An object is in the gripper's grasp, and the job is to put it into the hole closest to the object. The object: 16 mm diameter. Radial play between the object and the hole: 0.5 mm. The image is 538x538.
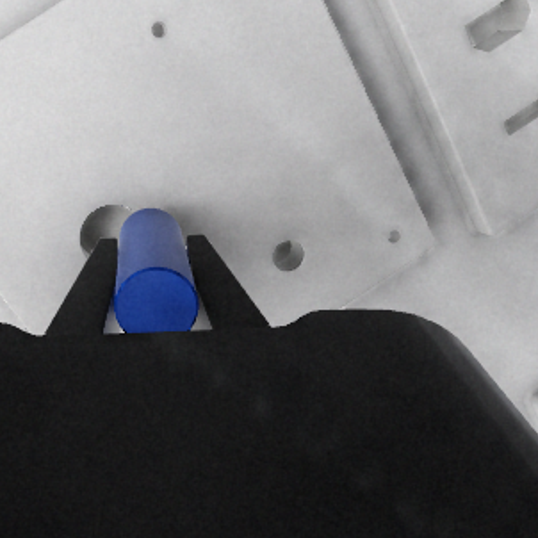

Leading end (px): (150, 237)
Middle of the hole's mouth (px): (113, 237)
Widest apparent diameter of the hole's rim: 66 px
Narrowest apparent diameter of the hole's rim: 63 px
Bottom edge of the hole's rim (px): (113, 269)
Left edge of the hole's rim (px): (79, 238)
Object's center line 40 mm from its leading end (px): (155, 291)
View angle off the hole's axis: 16°
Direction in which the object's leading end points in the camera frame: [-0.04, -0.31, 0.95]
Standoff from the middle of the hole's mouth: 5 mm
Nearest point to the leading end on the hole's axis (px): (115, 241)
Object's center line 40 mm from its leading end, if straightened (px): (186, 285)
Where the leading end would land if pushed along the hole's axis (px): (147, 233)
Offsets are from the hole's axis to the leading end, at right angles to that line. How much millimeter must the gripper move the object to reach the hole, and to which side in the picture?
9 mm to the left
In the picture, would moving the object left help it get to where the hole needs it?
Yes
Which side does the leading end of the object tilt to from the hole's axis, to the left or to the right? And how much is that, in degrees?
Right, 9°
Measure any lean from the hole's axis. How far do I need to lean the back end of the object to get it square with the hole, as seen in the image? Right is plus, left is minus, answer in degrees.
9°
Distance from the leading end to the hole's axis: 9 mm
